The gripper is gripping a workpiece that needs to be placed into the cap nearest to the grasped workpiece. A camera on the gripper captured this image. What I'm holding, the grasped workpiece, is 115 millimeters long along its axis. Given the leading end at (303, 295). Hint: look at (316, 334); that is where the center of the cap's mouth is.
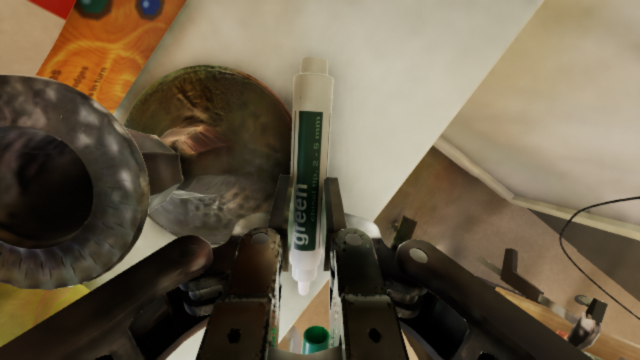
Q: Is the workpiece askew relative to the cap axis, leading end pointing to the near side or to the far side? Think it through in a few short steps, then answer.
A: Leading end at (303, 295)
50 mm back along its center line: (307, 206)
If it were straight, that would be at (306, 203)
The difference has a component of 2.5 px to the near side
At about 0.5 px/mm, that's 2.5 / 0.5 = 5.0 mm
Its rear end leans asin(5.0 / 50) = 6° that way, so its leading end points to the far side
Answer: Far side

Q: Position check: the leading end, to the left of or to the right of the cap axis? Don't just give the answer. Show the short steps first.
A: Leading end at (303, 295), cap at (316, 334)
Gap along the axis ≈ 28.0 mm
Pushed straight in, it lands at (301, 342)
Its miss has a component of 14.6 px left
Scale that way ≈ 1.79 px/mm
Offset = 14.6 / 1.79 = 8.2 mm
Answer: Left

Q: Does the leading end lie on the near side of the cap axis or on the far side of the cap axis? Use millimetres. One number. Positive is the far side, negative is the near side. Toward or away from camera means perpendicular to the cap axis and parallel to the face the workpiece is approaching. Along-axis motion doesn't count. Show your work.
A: Leading end at (303, 295), cap at (316, 334)
Gap along the axis ≈ 28.0 mm
Pushed straight in, it lands at (301, 342)
Its miss has a component of 7.9 px to the near side
Scale that way ≈ 1.39 px/mm
Offset = 7.9 / 1.39 = 5.7 mm
Answer: -5.7
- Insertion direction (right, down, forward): [-0.04, 0.99, 0.14]
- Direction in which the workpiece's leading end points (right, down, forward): [-0.06, 0.97, 0.24]
